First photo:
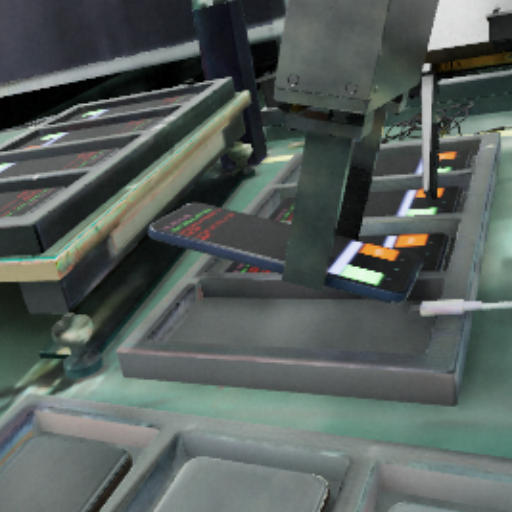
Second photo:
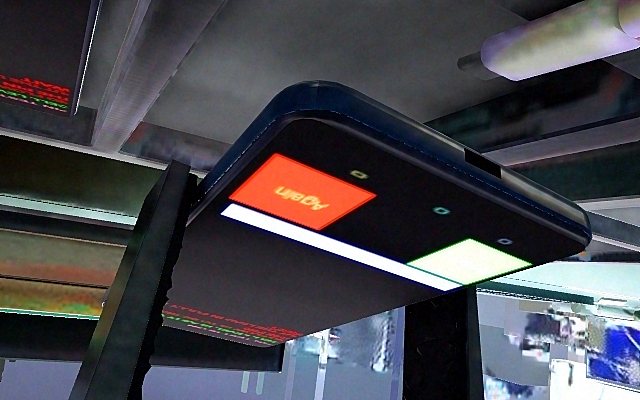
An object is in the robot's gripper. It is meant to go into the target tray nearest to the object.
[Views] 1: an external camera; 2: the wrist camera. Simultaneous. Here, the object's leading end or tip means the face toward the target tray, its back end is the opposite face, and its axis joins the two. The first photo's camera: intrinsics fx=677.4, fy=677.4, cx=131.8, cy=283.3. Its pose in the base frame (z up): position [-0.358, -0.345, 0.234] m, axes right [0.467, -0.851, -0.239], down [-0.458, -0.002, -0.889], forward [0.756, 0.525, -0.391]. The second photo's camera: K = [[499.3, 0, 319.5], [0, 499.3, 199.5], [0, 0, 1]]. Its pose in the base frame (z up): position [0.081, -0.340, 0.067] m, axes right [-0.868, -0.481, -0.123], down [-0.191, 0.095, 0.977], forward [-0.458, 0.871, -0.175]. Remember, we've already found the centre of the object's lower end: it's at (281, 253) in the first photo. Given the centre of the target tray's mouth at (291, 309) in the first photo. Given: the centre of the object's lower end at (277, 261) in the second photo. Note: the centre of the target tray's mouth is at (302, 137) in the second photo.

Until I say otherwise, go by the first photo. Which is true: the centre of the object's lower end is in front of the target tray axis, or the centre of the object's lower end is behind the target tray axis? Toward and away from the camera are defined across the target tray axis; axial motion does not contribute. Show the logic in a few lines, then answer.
The first photo: leading end at (281, 253), target tray at (291, 309)
The second photo: leading end at (277, 261), target tray at (302, 137)
Let g be the gap along the axis, d the offset away from the first photo's camera, and s the offset to the right in the first photo
s ≈ -0.7 mm
In the first photo it looks 36.1 mm out along the axis: 0.88 g + 0.47 d = 36.1
In the second photo it looks -2.4 mm across the axis (right is positive): -1.0 d + 0.07 s = -2.4
Solving: g = 39.8 mm, d = 2.4 mm
=> behind
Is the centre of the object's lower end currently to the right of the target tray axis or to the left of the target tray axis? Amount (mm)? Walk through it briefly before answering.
Leading end at (281, 253), target tray at (291, 309)
Gap along the axis ≈ 39.6 mm
Pushed straight in, it lands at (290, 308)
Its miss has a component of 1.0 px to the left
Scale that way ≈ 1.57 px/mm
Offset = 1.0 / 1.57 = 0.6 mm
=> left, 0.6 mm
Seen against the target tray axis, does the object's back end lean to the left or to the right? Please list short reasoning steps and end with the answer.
Leading end at (281, 253)
10 mm back along its center line: (284, 238)
If it were straight, that would be at (278, 238)
The difference has a component of 5.2 px to the right
At about 1.64 px/mm, that's 5.2 / 1.64 = 3.2 mm
Its back end leans asin(3.2 / 10) = 19° that way, so its leading end points to the left
=> right
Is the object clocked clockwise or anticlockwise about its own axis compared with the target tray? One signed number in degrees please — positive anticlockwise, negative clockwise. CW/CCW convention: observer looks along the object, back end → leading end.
-1
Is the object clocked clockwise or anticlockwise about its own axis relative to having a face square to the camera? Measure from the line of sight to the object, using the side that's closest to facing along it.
clockwise
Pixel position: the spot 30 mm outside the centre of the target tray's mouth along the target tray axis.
(284, 268)
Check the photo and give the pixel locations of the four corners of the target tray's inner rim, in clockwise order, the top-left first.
(198, 278), (446, 278), (426, 354), (145, 339)
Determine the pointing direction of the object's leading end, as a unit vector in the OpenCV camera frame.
[-0.08, 0.91, 0.41]
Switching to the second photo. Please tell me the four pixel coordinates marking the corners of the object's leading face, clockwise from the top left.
(307, 56), (599, 209), (267, 329), (105, 289)
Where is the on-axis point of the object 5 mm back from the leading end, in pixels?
(275, 277)
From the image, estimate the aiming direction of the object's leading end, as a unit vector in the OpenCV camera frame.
[0.10, -0.87, 0.48]
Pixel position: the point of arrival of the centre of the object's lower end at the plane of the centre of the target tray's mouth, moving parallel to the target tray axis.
(294, 137)
